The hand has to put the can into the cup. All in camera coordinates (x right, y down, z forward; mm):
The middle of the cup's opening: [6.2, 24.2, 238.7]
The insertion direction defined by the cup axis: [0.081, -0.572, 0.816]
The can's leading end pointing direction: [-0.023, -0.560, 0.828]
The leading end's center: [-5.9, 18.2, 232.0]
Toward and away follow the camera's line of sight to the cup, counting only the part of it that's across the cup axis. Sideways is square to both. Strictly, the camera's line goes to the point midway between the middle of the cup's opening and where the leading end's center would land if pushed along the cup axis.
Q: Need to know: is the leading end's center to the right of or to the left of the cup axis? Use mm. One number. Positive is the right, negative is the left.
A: -12.6

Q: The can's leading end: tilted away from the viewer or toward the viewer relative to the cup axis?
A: away

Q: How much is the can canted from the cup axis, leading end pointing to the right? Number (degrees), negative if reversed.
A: -6

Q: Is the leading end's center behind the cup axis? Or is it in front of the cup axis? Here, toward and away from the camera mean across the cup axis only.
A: in front
